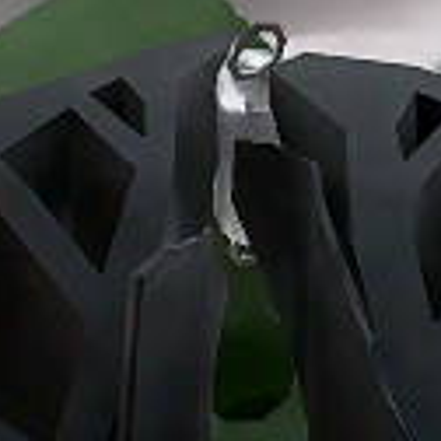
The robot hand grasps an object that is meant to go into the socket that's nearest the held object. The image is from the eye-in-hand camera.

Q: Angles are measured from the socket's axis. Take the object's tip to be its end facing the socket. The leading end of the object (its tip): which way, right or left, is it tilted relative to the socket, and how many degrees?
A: Left, 8°
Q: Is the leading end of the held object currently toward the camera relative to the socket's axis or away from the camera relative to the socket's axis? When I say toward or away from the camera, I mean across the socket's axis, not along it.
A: away
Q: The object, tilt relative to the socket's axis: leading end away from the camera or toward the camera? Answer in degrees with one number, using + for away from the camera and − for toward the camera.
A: -11
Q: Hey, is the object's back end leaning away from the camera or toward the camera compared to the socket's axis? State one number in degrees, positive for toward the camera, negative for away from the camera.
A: -11
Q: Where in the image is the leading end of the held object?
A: (257, 262)
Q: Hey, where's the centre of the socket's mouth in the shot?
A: (242, 362)
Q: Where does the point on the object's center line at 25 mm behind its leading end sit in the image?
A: (256, 36)
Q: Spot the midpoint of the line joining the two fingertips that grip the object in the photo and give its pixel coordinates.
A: (256, 136)
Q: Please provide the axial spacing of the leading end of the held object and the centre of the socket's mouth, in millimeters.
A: 2.3 mm
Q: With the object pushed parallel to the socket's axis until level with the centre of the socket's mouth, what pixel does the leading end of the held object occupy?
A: (259, 276)
